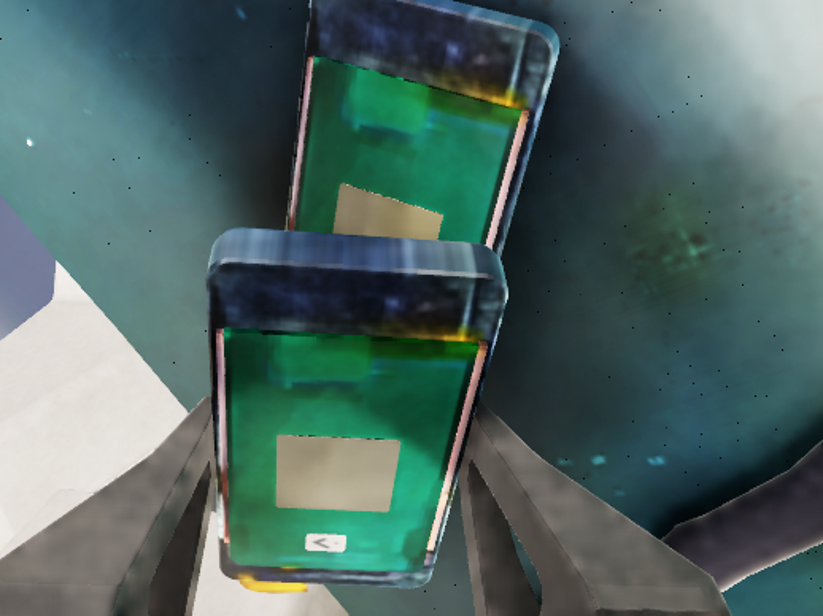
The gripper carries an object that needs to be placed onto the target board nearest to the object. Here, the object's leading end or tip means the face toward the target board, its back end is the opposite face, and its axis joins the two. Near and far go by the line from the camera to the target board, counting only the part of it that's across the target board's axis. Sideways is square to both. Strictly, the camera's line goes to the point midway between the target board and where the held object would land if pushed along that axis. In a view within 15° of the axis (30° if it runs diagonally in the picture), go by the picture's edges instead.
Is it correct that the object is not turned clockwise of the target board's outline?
Yes
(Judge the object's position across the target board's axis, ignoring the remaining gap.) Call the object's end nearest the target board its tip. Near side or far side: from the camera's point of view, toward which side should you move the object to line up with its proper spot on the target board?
Near side
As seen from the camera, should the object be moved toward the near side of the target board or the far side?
near
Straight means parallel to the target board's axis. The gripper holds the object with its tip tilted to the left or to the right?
The tip is tilted to the left.
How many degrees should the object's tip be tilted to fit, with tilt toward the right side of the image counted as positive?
22.7°
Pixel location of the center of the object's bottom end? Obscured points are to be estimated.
(339, 414)
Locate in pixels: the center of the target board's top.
(385, 241)
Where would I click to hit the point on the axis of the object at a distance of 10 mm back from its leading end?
(339, 449)
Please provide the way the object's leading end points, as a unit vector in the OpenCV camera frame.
[0.00, -0.62, 0.79]
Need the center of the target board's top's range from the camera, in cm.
19.5 cm
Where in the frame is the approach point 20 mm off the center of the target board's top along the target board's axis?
(356, 281)
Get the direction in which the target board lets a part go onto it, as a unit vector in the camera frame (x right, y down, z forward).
[0.36, -0.45, 0.82]
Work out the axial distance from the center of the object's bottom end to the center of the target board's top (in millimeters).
32 mm
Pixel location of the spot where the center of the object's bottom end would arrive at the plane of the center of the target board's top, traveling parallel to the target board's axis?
(384, 338)
